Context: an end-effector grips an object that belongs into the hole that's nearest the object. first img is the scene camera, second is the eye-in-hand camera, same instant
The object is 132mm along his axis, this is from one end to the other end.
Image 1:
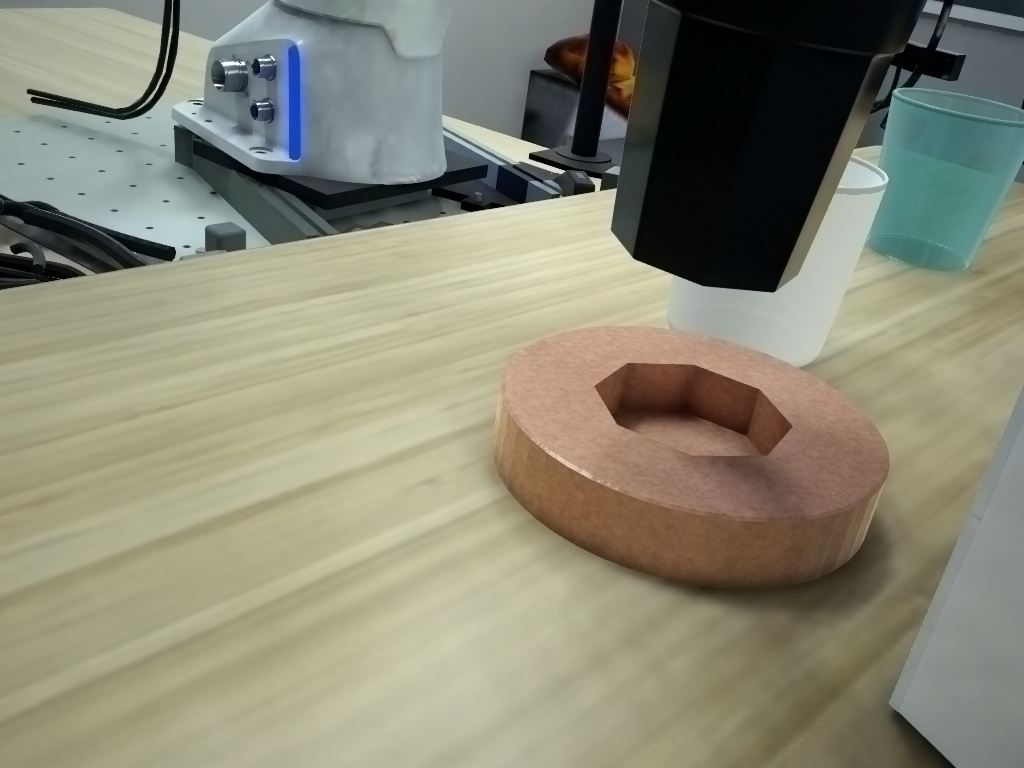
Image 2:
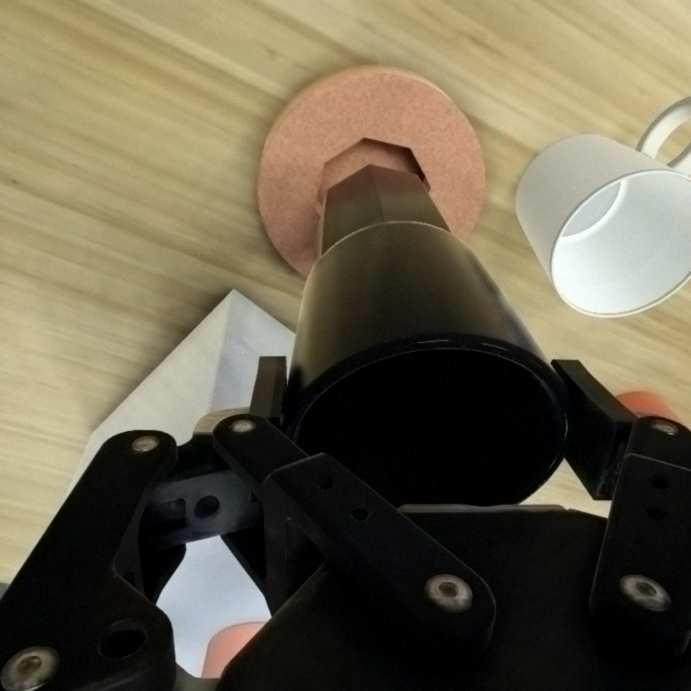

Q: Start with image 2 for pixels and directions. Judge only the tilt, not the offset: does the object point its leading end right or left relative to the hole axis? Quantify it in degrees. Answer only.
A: 1.0° right
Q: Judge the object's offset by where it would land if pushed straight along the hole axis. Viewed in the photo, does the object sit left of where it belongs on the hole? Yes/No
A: Yes
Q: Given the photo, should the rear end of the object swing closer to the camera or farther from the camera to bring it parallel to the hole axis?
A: closer
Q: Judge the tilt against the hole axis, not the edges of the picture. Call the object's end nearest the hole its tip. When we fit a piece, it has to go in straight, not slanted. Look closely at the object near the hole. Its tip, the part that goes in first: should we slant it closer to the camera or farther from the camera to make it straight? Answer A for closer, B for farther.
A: B
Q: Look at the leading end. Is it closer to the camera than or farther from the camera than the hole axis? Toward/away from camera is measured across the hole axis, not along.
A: closer
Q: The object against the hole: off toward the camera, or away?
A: toward the camera
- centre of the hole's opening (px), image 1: (692, 405)
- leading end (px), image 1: (703, 253)
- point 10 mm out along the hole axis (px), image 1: (699, 377)
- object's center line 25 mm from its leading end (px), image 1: (728, 167)
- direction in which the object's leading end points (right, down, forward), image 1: [-0.18, 0.86, 0.47]
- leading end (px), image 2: (376, 222)
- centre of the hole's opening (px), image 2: (372, 197)
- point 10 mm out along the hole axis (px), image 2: (374, 204)
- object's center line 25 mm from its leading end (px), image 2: (382, 250)
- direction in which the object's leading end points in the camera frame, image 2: [-0.06, -0.63, 0.78]
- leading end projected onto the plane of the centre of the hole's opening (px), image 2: (366, 183)
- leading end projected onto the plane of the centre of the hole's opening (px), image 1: (667, 403)
